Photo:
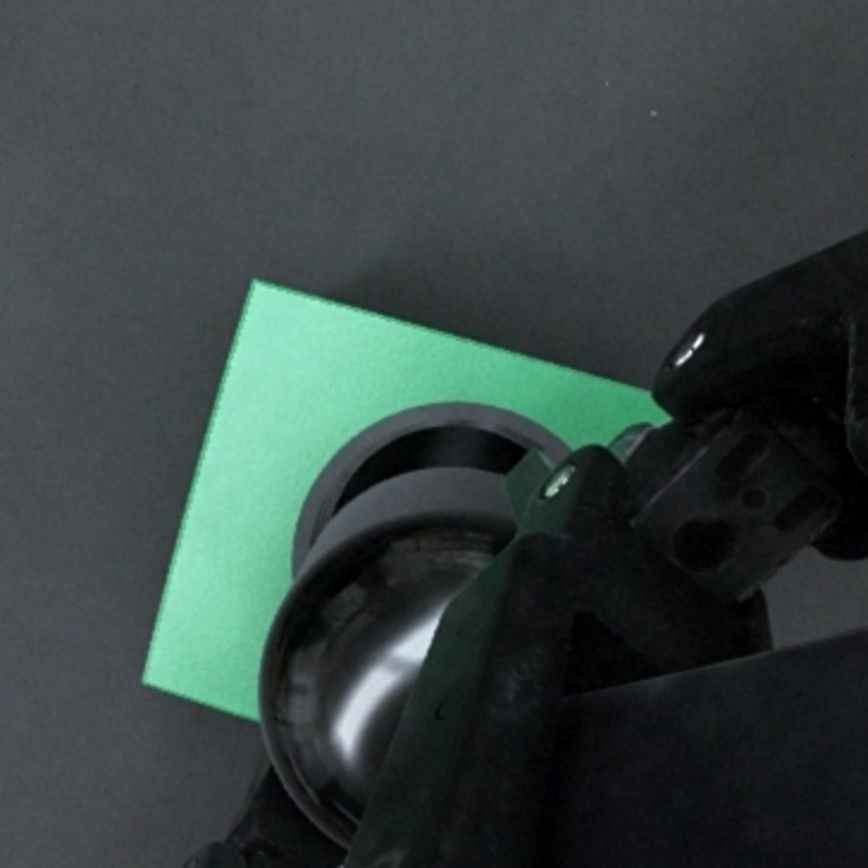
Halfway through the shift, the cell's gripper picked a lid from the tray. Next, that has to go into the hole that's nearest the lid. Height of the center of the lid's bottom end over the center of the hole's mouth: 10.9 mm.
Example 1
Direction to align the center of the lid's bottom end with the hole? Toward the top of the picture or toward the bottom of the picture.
up
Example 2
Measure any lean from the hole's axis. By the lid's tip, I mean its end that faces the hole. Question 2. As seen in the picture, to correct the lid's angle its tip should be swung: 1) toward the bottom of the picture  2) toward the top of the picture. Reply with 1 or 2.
1
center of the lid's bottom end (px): (450, 620)
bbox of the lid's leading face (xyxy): [296, 467, 604, 758]
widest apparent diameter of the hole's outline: 294 px
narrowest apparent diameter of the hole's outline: 288 px
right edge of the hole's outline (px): (602, 564)
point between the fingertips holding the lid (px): (442, 634)
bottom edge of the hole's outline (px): (456, 709)
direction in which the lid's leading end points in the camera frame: [-0.02, -0.05, 1.00]
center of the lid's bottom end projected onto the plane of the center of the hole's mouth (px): (449, 609)
